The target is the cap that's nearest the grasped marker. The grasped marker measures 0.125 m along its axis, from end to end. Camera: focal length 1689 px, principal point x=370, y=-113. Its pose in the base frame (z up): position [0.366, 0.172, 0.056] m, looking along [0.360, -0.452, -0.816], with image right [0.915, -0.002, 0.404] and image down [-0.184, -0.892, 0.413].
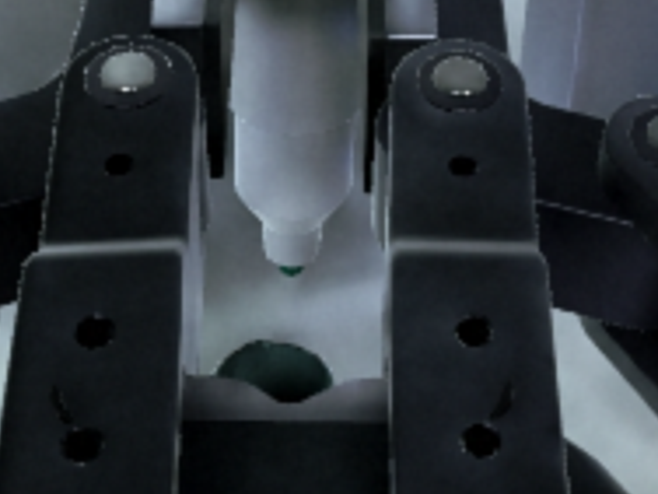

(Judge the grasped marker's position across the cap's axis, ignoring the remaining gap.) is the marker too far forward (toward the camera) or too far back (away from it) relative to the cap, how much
too far back, 2.3 mm

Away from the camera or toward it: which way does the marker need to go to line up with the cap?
toward

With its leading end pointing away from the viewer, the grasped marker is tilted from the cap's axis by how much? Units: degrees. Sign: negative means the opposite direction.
5.8

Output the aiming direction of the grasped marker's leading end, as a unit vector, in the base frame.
[-0.01, -1.00, -0.09]

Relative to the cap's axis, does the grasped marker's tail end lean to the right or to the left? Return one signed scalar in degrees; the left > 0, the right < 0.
-0.3

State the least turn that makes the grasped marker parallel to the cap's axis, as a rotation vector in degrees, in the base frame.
[-5, 0, -2]
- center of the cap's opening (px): x=272, y=382
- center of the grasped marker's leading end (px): x=291, y=271
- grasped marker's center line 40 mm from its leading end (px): x=297, y=26
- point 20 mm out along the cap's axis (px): x=273, y=263
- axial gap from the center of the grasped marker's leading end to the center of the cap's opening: 16.8 mm
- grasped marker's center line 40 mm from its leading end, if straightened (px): x=295, y=8
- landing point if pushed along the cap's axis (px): x=289, y=370
